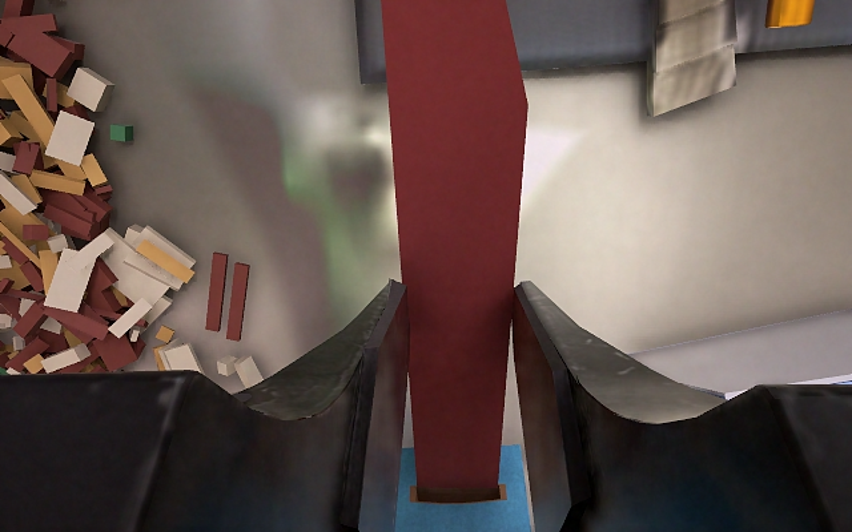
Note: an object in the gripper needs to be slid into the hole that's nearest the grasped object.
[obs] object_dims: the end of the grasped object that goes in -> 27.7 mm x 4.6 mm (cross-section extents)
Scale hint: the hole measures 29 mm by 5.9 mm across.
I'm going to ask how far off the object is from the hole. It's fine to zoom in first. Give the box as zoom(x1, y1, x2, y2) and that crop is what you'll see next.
zoom(280, 192, 620, 532)
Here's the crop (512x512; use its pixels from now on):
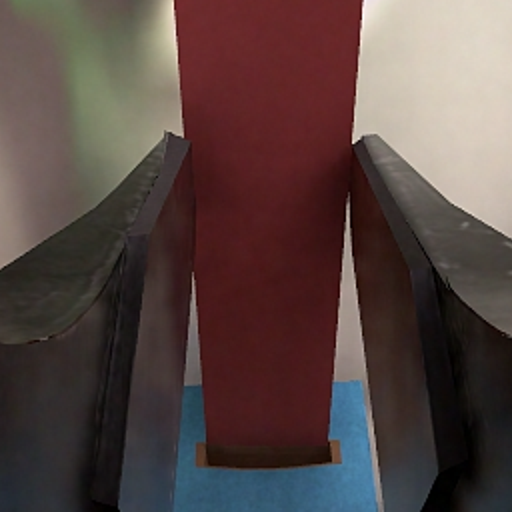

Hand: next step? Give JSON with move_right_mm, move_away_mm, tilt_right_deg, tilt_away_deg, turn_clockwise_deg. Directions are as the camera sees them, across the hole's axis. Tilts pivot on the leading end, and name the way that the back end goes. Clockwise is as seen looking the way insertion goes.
{"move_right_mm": 0.0, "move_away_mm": -2.1, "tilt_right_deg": -1, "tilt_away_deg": -7, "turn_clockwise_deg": -1}
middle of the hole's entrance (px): (267, 455)
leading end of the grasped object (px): (267, 438)
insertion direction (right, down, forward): [0.06, 0.73, 0.68]
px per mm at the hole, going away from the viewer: 4.3
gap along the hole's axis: 4.2 mm
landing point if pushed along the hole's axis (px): (267, 446)
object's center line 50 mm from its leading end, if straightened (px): (260, 312)
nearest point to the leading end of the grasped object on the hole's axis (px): (267, 446)
